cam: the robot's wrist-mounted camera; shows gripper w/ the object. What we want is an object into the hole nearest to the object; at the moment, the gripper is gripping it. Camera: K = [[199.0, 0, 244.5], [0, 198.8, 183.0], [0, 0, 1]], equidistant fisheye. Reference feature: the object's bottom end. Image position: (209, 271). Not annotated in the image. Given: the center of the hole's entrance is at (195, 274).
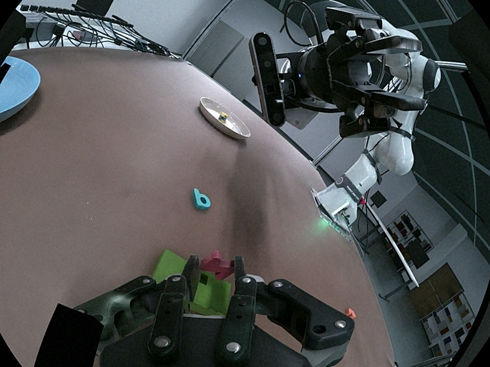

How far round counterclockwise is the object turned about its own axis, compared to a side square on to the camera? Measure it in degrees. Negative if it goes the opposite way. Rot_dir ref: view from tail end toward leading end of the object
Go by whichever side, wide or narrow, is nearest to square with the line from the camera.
36
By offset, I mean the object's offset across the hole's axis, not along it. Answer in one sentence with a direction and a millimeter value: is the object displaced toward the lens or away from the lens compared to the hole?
It is displaced 4.6 mm toward the lens.
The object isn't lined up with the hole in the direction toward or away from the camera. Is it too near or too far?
Too near
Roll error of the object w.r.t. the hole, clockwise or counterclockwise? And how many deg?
3° counterclockwise
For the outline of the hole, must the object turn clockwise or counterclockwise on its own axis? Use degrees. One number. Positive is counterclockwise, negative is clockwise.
-3
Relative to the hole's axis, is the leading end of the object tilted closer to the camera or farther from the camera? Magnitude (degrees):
10° closer
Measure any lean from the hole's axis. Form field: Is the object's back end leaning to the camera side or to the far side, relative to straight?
The back end leans 10° to the far side.
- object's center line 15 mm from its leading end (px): (221, 263)
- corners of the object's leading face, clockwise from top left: (199, 262), (219, 273), (219, 281), (198, 269)
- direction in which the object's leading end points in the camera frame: [-0.71, 0.65, 0.27]
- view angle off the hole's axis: 37°
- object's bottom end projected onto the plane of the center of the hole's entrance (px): (196, 281)
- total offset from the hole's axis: 7.1 mm
